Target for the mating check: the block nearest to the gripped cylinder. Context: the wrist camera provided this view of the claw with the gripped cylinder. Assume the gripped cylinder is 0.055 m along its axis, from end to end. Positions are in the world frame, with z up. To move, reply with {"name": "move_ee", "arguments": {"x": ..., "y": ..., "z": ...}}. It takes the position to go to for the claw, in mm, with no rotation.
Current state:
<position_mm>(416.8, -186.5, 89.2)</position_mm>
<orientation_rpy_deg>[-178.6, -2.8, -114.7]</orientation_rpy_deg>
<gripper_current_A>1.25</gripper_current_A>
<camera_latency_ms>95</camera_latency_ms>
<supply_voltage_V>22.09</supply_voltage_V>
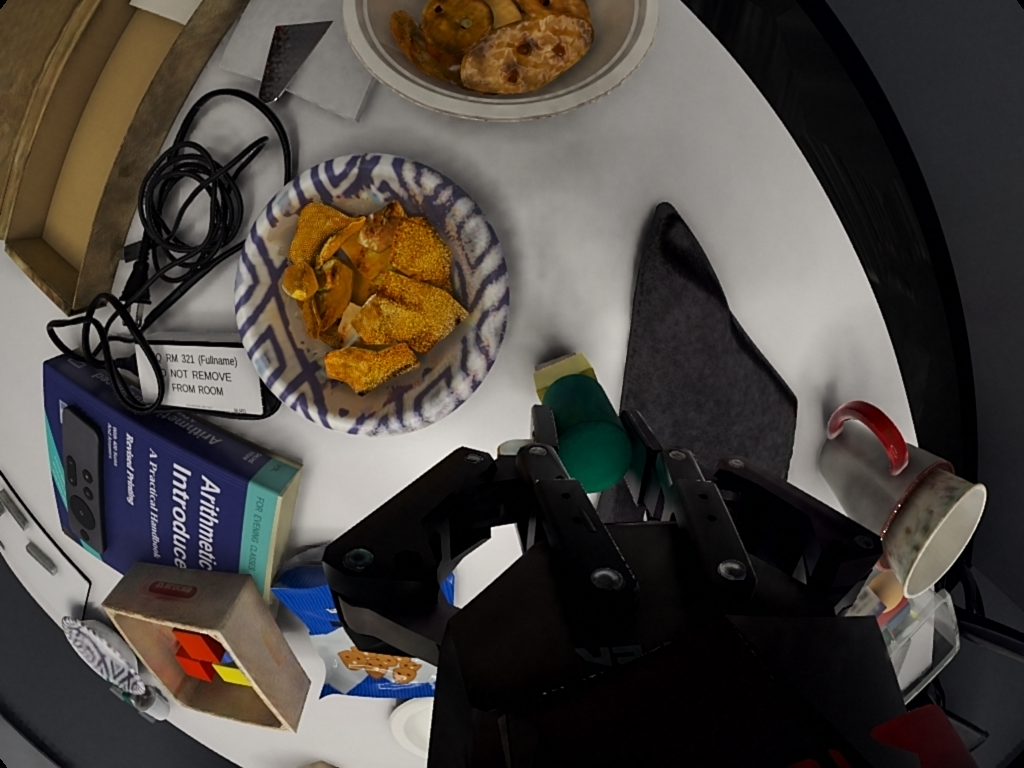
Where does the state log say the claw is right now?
(416.8, -186.5, 89.2)
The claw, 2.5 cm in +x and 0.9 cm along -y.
{"name": "move_ee", "arguments": {"x": 441.8, "y": -195.5, "z": 89.2}}
